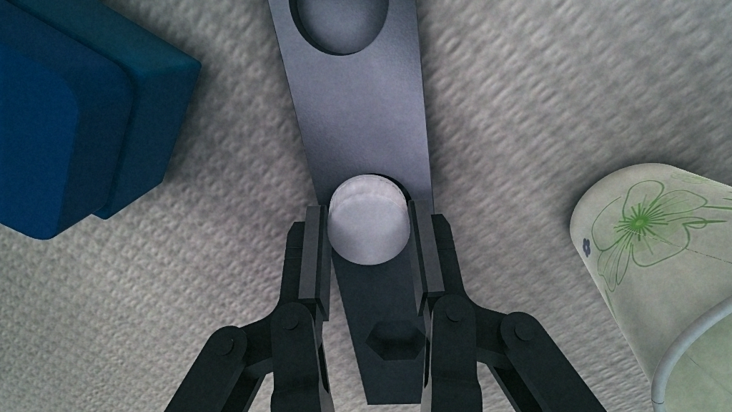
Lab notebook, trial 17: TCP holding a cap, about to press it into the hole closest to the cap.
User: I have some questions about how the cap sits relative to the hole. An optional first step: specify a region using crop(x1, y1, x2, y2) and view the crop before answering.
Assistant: crop(290, 130, 440, 280)
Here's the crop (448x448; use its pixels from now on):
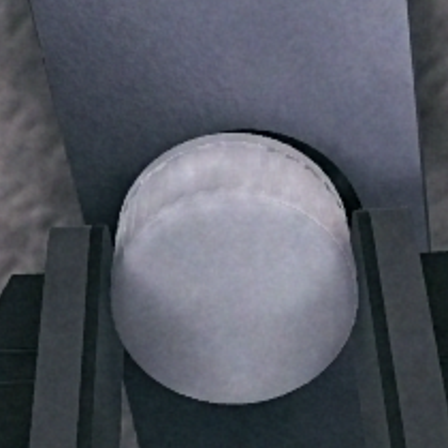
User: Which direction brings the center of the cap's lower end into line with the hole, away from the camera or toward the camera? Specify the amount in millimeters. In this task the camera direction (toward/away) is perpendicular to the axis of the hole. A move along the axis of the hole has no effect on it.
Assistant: Away, 0.3 mm
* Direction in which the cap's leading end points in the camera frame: [-0.01, -0.45, 0.89]
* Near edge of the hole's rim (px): x=266, y=130
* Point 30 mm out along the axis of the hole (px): x=232, y=359
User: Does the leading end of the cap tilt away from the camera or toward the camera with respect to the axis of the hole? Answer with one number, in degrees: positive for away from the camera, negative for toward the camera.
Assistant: +1
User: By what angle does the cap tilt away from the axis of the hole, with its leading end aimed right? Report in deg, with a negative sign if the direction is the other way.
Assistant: -5
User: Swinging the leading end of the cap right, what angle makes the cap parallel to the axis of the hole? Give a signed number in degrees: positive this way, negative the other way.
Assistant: +5
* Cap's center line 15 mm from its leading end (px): x=233, y=294
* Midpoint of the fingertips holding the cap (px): x=234, y=297
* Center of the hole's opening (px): x=249, y=238
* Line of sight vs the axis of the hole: 28°
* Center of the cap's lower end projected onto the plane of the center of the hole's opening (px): x=233, y=233
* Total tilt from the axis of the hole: 5°
